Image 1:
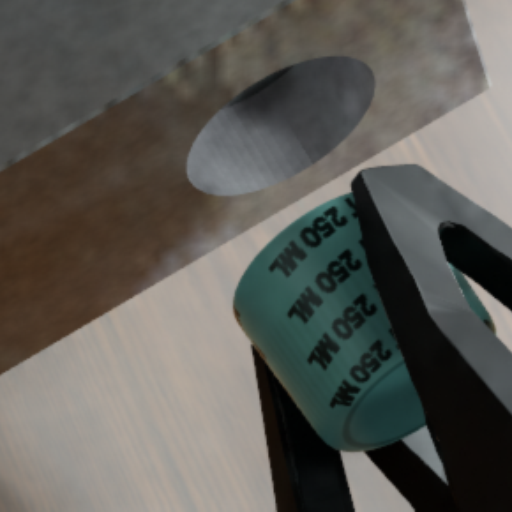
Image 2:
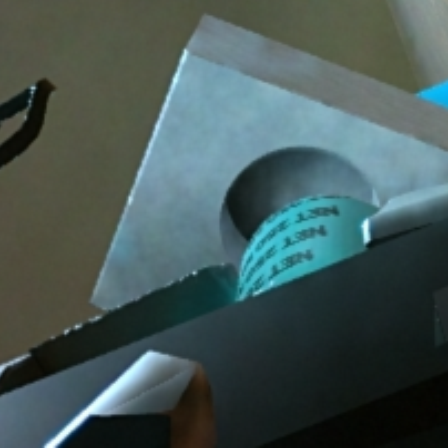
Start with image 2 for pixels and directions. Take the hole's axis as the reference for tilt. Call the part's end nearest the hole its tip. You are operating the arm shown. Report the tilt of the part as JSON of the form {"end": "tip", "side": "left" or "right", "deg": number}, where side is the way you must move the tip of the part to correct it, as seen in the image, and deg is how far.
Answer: {"end": "tip", "side": "left", "deg": 3.5}
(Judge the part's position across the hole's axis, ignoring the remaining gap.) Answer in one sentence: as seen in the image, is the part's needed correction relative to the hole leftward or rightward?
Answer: Its needed correction is leftward.
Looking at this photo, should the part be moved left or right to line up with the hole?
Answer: It should be moved left.
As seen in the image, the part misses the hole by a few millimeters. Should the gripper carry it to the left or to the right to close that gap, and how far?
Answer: To the left, 5.3 mm
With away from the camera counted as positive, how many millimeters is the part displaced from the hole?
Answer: 1.0 mm
